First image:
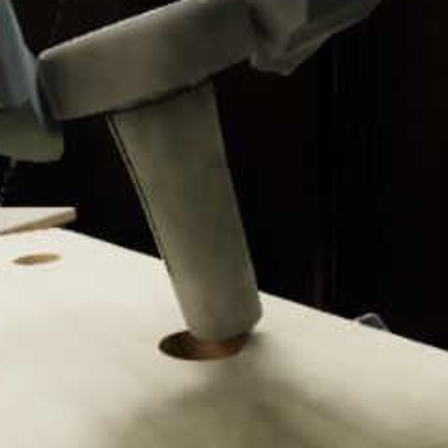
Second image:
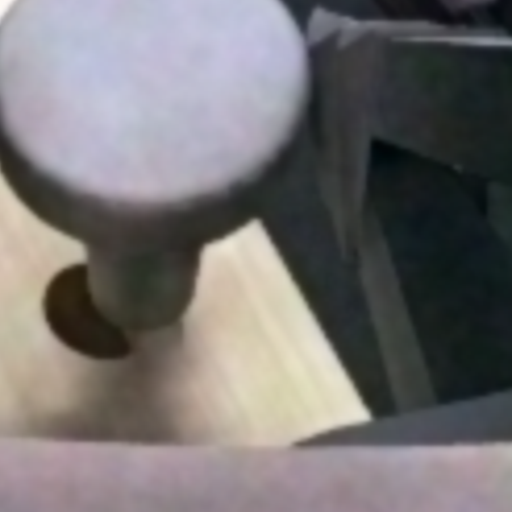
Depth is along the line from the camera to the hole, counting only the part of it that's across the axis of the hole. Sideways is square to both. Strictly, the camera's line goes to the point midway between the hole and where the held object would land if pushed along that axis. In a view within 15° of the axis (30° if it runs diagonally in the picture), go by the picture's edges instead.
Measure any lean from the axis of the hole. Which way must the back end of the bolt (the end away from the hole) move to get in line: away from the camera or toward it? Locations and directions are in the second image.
Away from the camera

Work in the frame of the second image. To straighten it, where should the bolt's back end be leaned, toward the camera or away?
It should be leaned away from the camera.

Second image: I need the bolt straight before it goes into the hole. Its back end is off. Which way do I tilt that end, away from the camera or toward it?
Away from the camera.

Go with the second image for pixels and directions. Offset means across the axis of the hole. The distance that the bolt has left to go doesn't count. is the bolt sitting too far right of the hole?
yes

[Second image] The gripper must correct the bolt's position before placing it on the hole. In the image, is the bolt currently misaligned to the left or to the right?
To the right

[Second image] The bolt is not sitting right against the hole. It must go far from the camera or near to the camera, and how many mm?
Near to the camera, by 5 mm.

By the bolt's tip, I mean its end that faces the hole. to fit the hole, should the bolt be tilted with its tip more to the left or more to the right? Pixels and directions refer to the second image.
left

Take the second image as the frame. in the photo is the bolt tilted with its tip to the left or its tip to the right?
right

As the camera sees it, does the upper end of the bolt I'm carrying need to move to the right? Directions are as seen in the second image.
Yes
